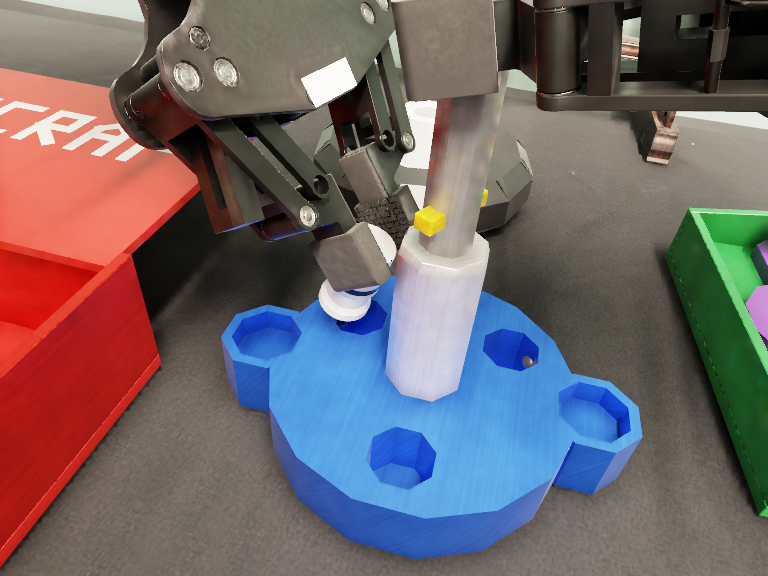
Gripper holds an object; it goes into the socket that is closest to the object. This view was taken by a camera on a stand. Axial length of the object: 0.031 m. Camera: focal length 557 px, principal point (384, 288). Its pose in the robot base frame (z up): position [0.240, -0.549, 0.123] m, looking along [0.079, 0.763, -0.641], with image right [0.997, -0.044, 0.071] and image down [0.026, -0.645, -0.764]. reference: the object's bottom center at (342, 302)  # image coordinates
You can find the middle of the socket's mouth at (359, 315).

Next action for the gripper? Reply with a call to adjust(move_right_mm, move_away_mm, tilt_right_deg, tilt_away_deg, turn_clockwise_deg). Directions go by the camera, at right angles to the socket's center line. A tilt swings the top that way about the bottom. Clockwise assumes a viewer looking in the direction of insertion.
adjust(6.1, -0.9, -15, 9, 0)
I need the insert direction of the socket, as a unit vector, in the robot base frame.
[0.00, 0.00, -1.00]
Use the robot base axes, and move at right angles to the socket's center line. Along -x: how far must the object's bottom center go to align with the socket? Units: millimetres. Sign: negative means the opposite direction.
-6.1
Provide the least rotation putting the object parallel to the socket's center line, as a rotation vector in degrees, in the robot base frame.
[-10, -14, 0]
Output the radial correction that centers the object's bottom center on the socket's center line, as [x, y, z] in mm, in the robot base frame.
[6.1, -1.1, 0.0]
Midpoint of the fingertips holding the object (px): (384, 259)
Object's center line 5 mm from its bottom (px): (346, 294)
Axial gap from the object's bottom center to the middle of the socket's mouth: 4.9 mm
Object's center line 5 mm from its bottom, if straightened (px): (343, 291)
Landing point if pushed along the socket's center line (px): (342, 312)
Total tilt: 17 deg
